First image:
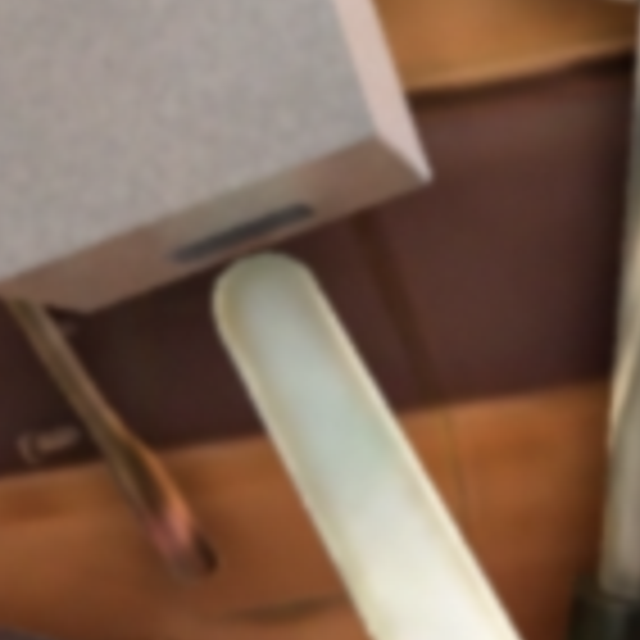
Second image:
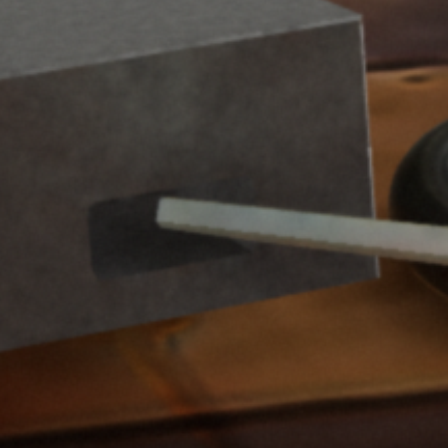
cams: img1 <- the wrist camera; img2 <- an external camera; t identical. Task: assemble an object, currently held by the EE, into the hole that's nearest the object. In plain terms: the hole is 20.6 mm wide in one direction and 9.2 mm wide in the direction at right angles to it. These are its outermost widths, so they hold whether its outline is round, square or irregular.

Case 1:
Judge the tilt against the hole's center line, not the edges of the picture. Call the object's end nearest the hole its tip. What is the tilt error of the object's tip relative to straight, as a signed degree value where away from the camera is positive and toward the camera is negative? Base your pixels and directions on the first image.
+10°
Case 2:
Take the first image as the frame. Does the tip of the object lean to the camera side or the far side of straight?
It leans to the far side, by 10°.
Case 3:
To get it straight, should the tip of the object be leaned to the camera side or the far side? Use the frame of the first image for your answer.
Lean it 10° to the camera side.
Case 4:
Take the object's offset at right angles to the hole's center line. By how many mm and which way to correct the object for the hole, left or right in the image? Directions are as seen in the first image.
0.6 mm right
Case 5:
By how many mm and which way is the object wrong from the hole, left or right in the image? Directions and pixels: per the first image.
0.6 mm left
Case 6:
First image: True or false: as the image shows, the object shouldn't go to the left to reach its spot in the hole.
True
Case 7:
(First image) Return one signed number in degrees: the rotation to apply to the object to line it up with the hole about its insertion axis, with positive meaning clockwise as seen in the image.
-19
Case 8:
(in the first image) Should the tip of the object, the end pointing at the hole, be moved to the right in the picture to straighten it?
Yes
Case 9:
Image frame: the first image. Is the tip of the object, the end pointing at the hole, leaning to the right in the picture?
No
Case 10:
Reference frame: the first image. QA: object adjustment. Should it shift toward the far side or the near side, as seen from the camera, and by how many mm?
Far side, 2.3 mm
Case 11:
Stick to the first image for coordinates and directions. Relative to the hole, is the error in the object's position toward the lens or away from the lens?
Toward the lens
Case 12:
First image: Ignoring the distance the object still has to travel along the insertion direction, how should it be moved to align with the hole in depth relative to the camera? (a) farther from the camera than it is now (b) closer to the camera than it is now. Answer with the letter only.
a
